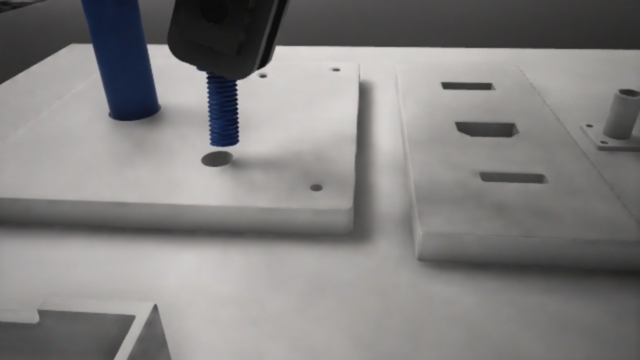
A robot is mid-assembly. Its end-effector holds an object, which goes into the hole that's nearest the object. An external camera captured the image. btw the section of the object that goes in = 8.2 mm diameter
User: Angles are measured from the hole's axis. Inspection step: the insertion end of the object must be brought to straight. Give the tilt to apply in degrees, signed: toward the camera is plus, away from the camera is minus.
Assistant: -12°
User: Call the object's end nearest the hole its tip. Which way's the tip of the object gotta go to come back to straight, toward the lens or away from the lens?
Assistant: Away
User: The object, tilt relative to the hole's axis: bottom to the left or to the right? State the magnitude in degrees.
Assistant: 5 deg left
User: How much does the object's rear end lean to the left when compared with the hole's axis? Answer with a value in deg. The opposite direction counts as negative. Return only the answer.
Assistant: -5
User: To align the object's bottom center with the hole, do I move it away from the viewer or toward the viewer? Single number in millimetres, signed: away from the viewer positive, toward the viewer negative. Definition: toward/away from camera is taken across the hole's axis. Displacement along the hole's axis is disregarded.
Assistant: 1
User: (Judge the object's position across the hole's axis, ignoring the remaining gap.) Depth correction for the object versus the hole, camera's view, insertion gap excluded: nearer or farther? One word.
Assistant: farther
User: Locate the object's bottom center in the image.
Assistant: [224, 143]
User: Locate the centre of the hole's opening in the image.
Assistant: [217, 158]
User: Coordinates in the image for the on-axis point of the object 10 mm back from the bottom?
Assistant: [223, 107]
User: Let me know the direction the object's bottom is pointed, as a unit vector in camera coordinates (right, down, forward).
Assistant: [-0.02, 0.94, 0.33]
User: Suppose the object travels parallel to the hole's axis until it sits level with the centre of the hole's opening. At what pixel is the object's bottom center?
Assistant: [226, 159]
